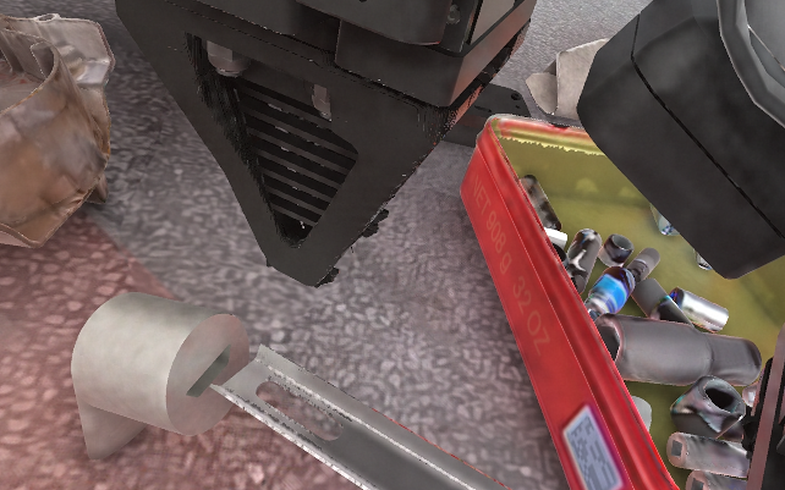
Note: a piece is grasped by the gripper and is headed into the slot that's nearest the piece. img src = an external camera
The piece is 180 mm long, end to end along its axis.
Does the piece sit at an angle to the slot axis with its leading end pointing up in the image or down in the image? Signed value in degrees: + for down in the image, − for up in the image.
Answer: -14
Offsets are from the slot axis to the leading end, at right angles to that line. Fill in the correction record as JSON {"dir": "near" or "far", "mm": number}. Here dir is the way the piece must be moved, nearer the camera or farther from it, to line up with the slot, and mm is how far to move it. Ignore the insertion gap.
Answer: {"dir": "near", "mm": 3}
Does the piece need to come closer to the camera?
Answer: Yes.
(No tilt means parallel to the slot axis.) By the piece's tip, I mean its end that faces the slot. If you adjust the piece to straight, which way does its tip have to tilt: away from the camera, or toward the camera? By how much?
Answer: Toward the camera, 5 degrees
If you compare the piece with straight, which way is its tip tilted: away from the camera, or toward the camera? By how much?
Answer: Away from the camera, 5 degrees
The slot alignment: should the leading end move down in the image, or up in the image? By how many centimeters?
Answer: Down, 0.4 cm
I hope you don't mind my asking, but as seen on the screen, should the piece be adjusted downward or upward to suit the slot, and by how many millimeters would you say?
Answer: Downward, 4 mm
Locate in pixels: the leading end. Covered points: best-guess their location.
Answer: [238, 368]
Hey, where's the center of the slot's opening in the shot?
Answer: [211, 373]
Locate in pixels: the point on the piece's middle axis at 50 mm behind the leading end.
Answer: [360, 445]
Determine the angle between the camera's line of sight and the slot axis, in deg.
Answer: 55°
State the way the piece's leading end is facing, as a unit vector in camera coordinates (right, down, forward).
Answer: [-0.83, -0.36, 0.42]
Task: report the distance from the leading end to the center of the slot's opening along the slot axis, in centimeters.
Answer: 0.7 cm
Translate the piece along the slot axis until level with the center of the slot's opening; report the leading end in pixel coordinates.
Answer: [220, 363]
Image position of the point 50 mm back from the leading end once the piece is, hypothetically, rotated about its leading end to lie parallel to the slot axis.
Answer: [381, 406]
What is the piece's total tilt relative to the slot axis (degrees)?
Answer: 14°
